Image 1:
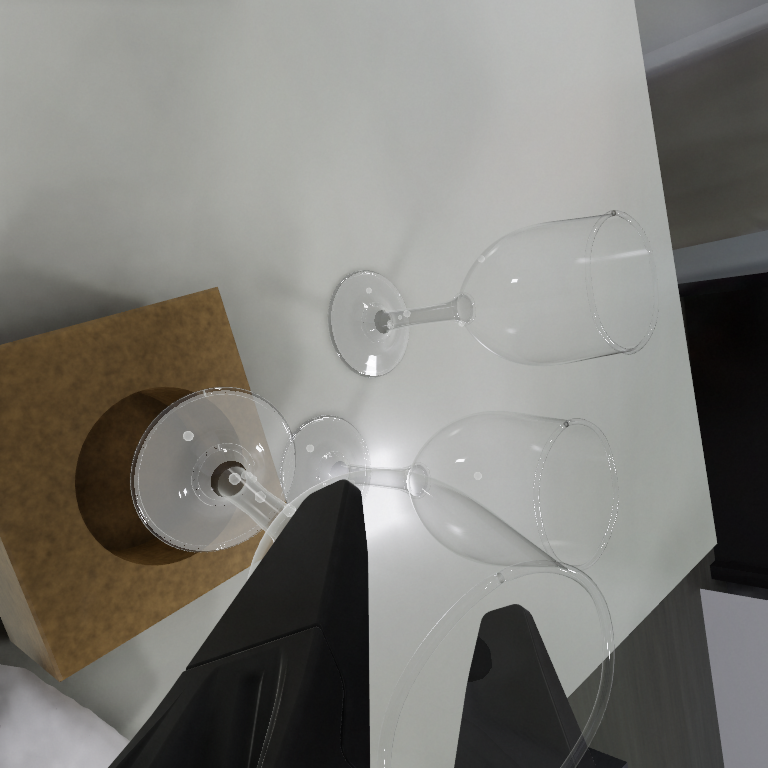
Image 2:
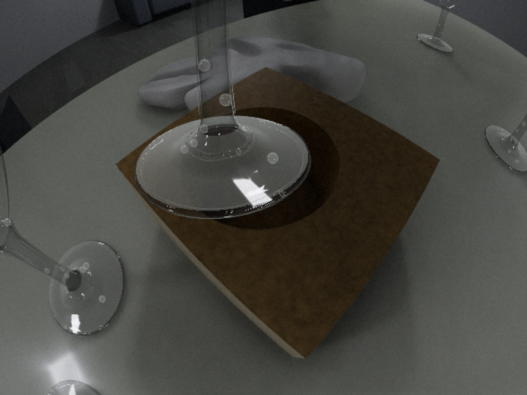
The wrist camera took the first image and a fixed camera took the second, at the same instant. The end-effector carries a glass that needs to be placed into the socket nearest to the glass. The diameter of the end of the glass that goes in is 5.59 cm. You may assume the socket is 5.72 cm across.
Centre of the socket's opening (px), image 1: (167, 475)
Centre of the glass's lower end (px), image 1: (217, 469)
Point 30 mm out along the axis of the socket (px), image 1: (212, 480)
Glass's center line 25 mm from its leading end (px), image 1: (245, 493)
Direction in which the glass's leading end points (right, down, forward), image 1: [-0.54, -0.18, 0.82]
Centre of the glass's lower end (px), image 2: (221, 158)
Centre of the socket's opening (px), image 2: (259, 156)
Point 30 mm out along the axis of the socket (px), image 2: (253, 84)
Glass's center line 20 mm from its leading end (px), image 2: (216, 98)
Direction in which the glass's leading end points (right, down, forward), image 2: [-0.01, 0.76, 0.65]
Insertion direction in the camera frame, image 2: [0.04, 0.55, 0.83]
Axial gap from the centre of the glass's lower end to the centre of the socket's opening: 8.0 mm
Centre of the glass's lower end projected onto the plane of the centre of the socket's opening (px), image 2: (225, 173)
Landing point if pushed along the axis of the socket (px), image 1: (205, 468)

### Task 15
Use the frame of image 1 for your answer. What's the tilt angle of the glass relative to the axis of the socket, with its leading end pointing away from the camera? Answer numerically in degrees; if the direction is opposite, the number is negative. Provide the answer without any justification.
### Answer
7

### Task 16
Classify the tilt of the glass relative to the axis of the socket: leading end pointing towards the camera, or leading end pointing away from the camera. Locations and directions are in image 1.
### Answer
Away

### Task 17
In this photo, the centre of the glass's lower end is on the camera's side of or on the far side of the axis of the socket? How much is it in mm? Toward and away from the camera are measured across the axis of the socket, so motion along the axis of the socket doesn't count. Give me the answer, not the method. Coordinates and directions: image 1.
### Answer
13.2 mm to the far side

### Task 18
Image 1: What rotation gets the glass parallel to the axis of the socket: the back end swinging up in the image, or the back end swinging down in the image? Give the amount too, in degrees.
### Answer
15 degrees up

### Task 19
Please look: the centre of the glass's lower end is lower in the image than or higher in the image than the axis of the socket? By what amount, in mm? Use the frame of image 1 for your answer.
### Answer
3.6 mm higher

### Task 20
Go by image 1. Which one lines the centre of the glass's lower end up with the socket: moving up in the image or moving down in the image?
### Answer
Down
